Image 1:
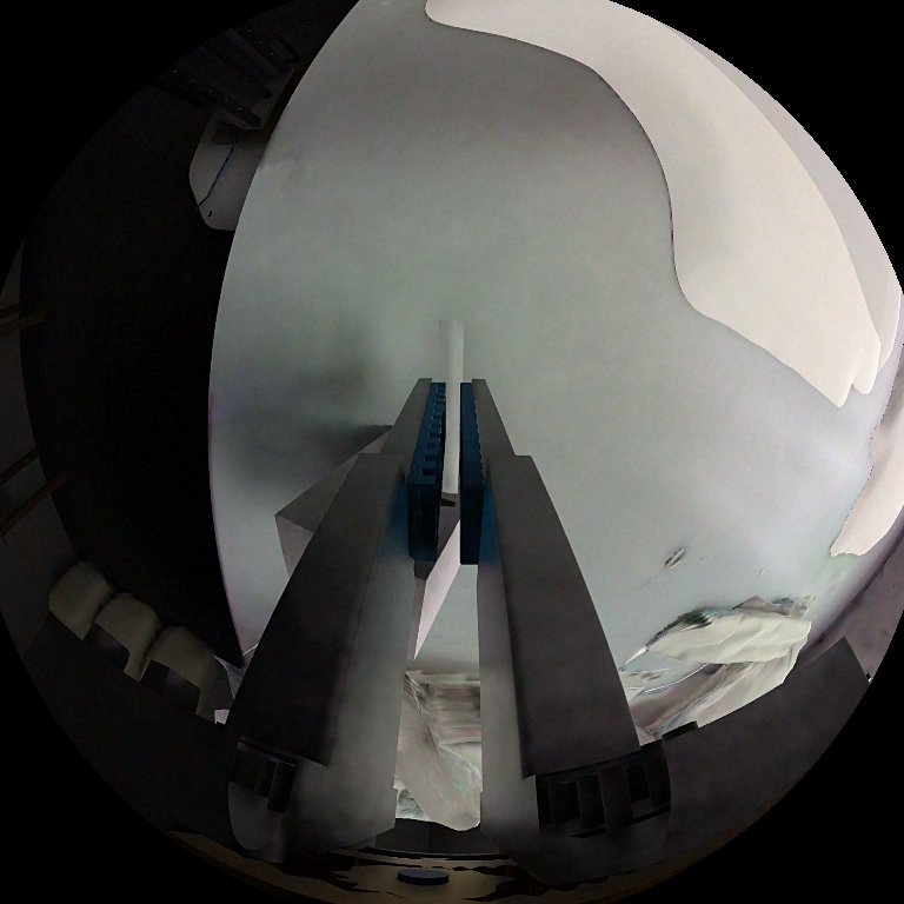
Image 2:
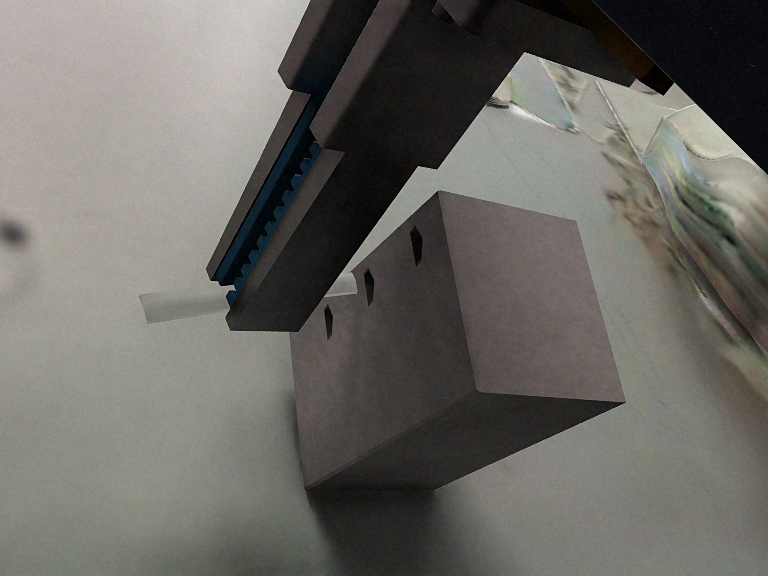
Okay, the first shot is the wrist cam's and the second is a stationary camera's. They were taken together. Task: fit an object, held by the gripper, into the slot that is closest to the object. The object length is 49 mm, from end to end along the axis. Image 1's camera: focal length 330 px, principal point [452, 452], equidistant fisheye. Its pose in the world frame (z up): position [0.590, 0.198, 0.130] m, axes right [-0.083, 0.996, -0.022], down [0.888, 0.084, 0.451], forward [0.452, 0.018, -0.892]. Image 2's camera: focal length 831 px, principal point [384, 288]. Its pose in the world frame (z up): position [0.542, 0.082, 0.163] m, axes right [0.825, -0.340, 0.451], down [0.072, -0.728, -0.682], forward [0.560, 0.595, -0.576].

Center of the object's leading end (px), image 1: [449, 492]
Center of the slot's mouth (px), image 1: [441, 501]
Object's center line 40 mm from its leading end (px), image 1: [450, 351]
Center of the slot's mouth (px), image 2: [370, 285]
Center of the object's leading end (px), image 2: [354, 282]
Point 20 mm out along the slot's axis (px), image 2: [291, 274]
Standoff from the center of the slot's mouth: 2.6 mm
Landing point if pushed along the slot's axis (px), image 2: [364, 283]
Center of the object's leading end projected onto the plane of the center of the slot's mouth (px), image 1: [448, 499]
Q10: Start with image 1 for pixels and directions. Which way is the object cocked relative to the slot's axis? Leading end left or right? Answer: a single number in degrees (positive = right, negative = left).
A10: 9
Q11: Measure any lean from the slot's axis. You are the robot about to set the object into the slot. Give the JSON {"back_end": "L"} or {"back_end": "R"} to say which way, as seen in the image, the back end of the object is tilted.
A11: {"back_end": "L"}
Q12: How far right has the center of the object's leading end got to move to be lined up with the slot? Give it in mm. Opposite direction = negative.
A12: -2.0
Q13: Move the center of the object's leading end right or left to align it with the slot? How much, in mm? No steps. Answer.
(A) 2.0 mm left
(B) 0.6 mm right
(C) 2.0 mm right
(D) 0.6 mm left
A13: A
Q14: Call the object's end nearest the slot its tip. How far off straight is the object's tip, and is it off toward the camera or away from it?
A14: 10°, toward the camera
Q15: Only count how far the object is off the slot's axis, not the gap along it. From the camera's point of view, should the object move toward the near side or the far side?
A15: Toward the near side.
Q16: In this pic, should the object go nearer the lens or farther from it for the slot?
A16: Nearer
